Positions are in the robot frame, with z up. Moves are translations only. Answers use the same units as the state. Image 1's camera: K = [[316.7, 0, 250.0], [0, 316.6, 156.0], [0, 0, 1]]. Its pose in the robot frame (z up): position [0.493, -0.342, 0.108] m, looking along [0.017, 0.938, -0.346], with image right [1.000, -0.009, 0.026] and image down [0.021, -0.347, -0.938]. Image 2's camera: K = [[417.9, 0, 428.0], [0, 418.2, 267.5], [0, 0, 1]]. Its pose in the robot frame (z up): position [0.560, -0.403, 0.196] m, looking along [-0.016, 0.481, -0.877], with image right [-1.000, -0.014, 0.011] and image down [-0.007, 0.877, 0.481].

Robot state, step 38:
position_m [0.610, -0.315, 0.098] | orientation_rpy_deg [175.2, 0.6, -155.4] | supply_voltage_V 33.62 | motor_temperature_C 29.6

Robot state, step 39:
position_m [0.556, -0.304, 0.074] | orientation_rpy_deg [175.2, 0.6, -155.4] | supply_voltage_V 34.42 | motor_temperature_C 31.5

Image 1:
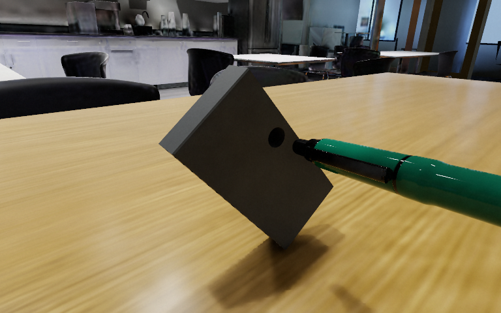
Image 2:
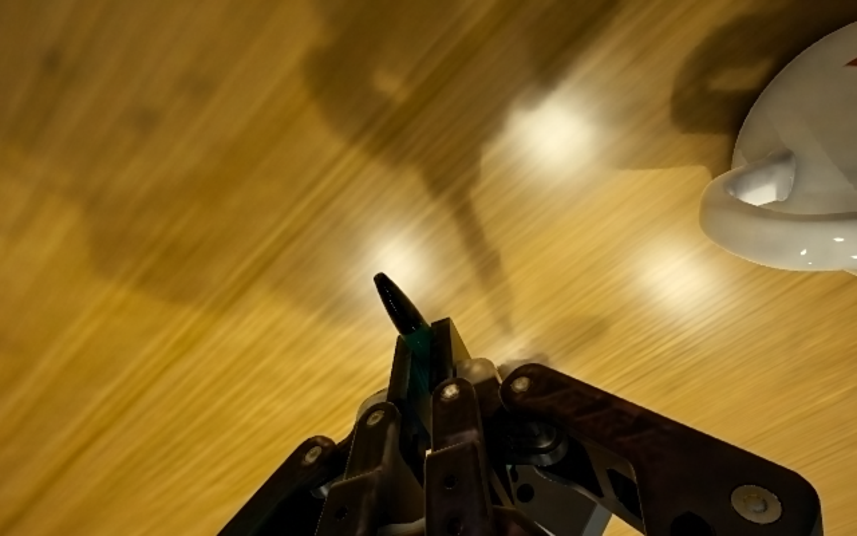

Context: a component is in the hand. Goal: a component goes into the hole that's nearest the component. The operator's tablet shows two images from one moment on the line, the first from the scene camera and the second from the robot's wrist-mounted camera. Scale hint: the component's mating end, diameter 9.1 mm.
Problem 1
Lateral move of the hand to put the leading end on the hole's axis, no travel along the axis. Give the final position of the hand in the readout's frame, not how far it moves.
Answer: [0.556, -0.304, 0.074]

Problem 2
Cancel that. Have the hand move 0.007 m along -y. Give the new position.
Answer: [0.556, -0.311, 0.074]
